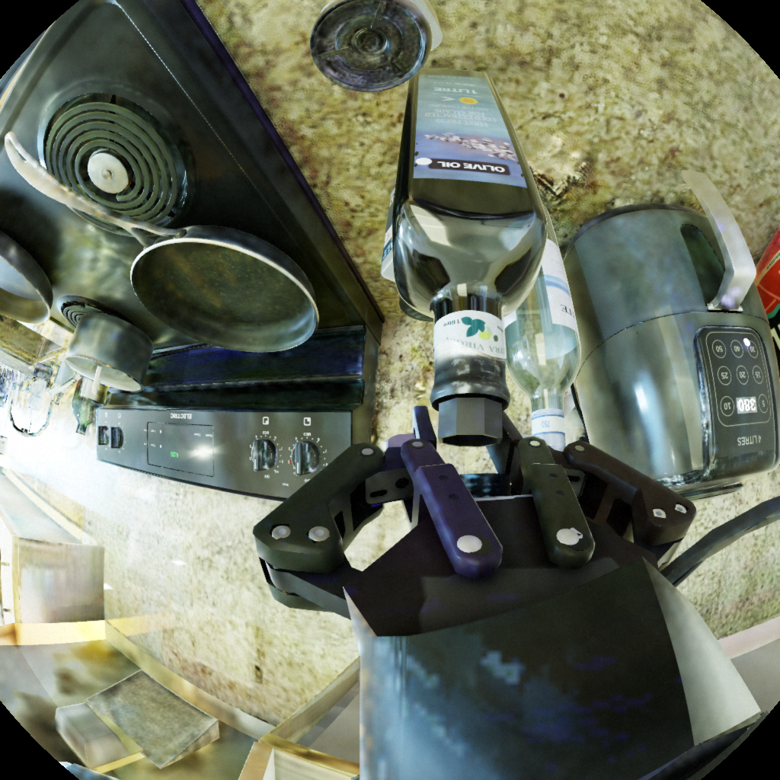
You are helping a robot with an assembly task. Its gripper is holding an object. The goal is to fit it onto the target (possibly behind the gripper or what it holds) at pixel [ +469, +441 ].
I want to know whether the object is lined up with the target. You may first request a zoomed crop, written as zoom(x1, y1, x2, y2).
zoom(410, 410, 540, 540)
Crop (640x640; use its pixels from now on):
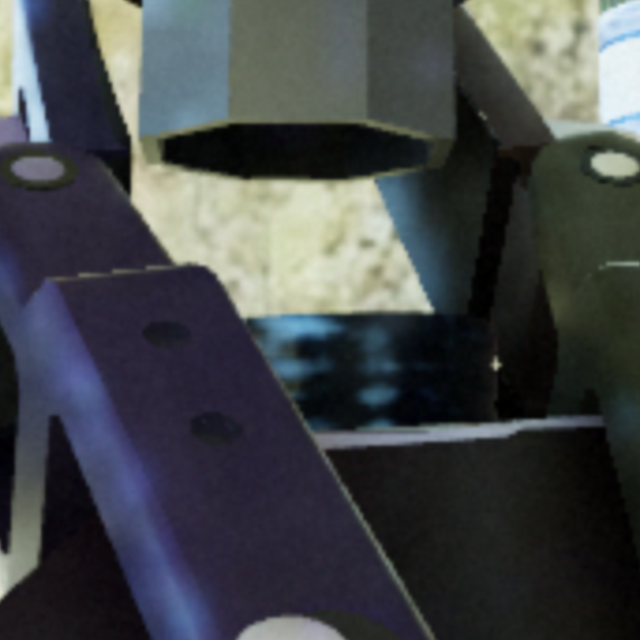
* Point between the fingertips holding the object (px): [233, 72]
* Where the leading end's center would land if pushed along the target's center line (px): [304, 166]
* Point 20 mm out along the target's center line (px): [287, 399]
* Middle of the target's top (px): [295, 153]
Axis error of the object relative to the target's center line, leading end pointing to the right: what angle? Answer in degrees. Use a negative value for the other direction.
-3
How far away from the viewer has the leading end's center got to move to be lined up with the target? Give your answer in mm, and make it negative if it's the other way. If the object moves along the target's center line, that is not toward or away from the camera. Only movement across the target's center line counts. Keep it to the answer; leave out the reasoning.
-5.3
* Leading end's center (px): [300, 336]
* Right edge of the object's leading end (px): [494, 326]
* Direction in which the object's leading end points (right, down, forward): [0.02, -0.93, 0.36]
